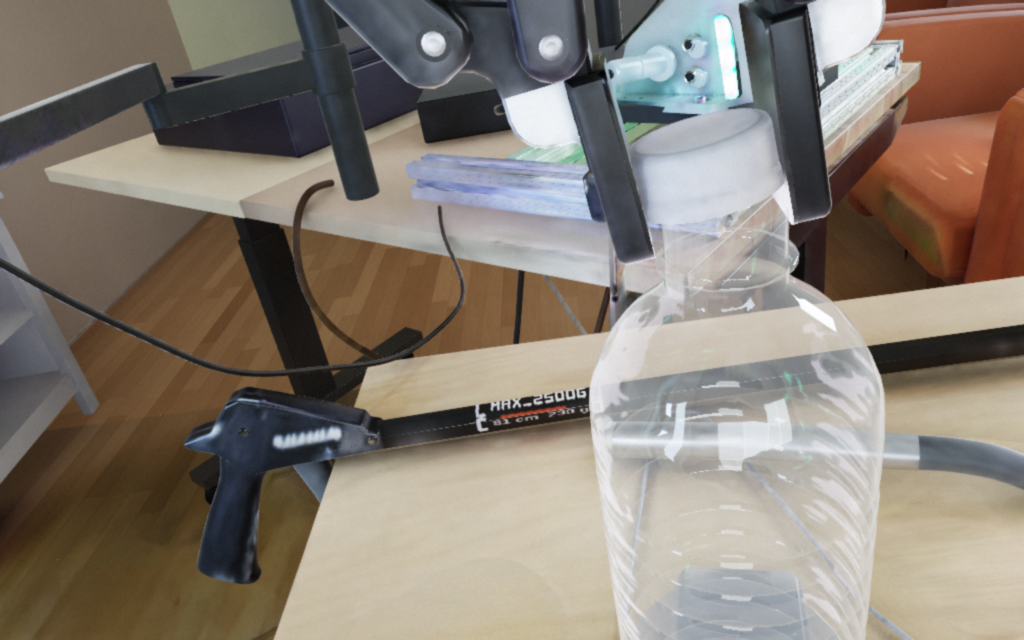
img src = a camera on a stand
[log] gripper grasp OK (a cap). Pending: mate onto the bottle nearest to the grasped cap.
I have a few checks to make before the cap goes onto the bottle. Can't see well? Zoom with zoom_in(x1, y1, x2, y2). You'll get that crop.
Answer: zoom_in(540, 40, 840, 340)
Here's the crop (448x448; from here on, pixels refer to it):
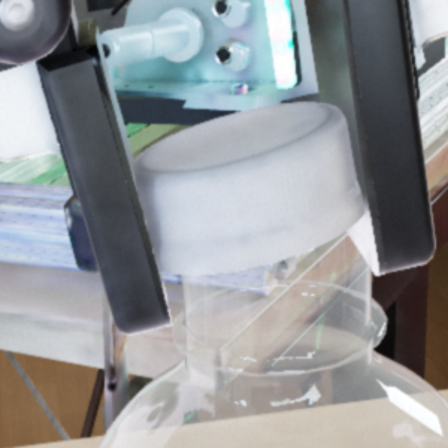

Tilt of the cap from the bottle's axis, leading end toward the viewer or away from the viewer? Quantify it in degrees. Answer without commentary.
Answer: Toward, 2 deg

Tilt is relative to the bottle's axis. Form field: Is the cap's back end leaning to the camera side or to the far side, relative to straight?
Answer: The back end leans 2° to the far side.

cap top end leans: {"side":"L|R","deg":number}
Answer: {"side":"L","deg":9}

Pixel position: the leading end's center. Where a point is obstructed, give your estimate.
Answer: [250, 229]

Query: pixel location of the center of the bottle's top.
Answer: [275, 316]

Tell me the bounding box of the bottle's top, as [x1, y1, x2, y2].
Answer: [170, 275, 386, 363]

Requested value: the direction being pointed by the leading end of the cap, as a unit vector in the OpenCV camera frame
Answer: [0.31, 0.86, 0.40]

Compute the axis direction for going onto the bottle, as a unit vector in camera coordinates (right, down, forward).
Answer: [0.16, 0.87, 0.47]

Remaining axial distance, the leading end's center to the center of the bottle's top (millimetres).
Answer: 12.4 mm

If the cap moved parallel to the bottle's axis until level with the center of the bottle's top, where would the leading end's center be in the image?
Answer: [254, 317]

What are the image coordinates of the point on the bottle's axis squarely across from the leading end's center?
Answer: [272, 227]
